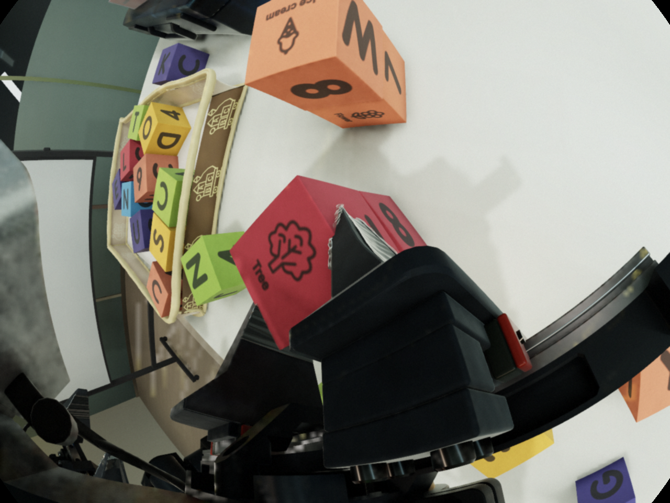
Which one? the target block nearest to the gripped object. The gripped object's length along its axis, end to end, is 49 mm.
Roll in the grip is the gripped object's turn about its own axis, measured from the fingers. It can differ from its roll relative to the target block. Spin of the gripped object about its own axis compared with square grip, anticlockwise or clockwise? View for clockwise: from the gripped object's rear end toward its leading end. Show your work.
Across its leading end, its midline runs from [325, 219] to [373, 298]
Square in the fingers, that would run from [324, 220] to [374, 297]
So it's rolled about 2° clockwise
So: Clockwise
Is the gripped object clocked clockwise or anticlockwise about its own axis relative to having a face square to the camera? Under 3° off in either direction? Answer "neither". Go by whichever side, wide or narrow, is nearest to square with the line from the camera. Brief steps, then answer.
Across its leading end, its midline runs from [325, 219] to [373, 298]
Square to the camera, that would run from [339, 211] to [357, 303]
So it's rolled about 24° anticlockwise
So: Anticlockwise
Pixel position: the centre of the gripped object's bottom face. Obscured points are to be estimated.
[348, 257]
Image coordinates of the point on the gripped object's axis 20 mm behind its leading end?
[328, 261]
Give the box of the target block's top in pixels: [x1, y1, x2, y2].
[300, 189, 417, 317]
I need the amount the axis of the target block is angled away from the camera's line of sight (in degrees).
28°
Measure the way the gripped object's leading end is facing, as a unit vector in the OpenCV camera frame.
[0.51, -0.07, 0.85]
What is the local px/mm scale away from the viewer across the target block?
1.7
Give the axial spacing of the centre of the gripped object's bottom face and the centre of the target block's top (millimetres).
4.6 mm
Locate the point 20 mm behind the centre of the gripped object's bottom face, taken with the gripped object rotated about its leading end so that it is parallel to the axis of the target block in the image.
[328, 263]
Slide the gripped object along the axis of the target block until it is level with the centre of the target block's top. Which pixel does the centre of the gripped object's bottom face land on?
[352, 256]
